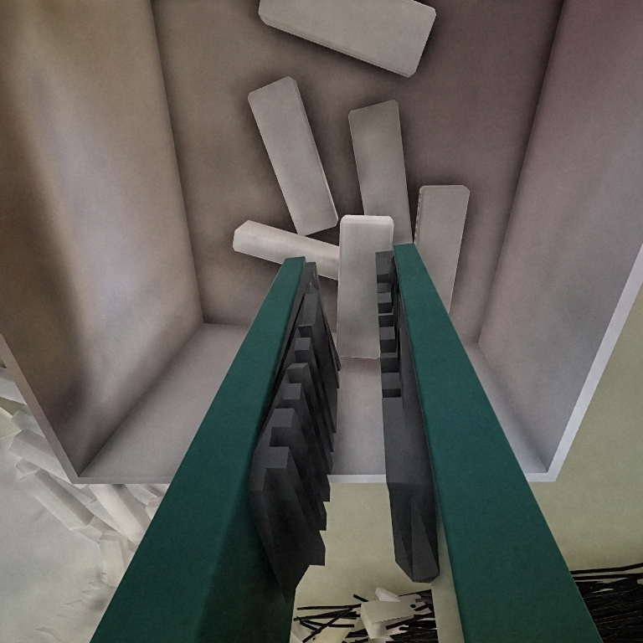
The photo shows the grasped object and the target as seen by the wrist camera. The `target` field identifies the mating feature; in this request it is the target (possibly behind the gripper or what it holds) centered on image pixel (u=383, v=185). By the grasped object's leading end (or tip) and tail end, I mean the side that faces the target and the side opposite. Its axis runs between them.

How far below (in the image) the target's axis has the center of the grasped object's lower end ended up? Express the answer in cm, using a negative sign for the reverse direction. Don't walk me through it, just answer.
2.01

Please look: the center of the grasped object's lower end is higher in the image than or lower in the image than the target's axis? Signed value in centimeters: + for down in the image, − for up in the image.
2.01

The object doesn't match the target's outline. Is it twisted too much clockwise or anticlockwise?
clockwise

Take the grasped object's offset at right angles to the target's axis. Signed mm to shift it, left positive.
-3.6 mm

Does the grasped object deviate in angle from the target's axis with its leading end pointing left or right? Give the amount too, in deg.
Right, 1 deg

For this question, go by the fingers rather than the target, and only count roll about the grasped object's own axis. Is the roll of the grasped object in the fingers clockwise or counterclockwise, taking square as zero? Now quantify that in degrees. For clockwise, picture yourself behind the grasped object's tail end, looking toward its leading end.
Clockwise, 9 deg
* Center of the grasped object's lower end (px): (362, 287)
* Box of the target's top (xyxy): [346, 97, 414, 257]
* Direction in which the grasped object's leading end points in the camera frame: [0.12, -0.48, 0.87]
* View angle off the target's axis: 9 deg
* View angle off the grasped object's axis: 23 deg
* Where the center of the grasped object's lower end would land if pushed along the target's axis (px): (362, 268)
